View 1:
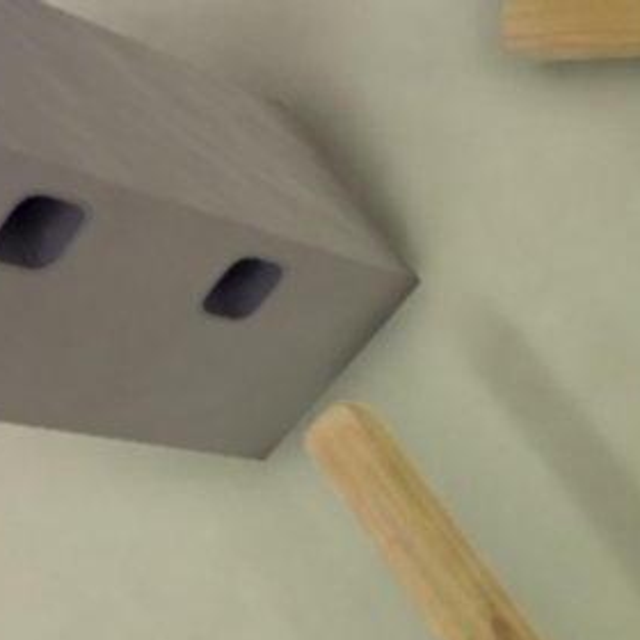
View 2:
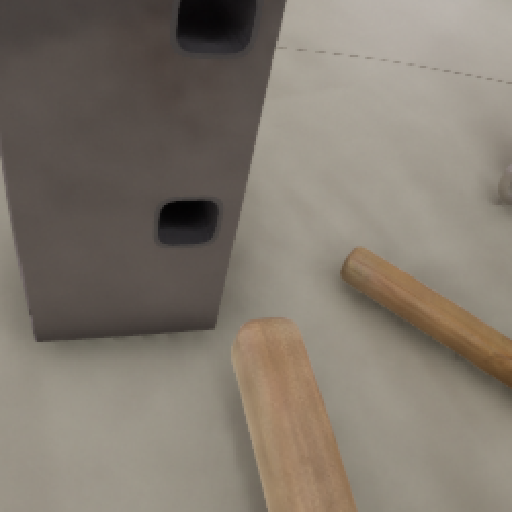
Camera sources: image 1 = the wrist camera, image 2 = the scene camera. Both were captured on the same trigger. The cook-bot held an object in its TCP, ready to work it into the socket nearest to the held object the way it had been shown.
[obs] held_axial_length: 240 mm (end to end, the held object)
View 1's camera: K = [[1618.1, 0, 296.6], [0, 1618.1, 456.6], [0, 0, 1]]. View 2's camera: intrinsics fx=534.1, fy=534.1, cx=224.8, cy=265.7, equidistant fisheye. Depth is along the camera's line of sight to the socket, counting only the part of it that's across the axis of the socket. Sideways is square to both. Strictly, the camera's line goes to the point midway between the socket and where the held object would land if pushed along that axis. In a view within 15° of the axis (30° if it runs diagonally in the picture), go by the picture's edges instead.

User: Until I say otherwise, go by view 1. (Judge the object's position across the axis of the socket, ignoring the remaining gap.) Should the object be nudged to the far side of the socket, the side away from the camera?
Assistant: Yes
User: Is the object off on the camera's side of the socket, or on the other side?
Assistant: the camera's side
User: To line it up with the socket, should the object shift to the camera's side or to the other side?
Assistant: the other side
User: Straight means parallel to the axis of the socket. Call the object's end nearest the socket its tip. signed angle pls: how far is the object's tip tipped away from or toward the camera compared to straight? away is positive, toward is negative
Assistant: -2.4°
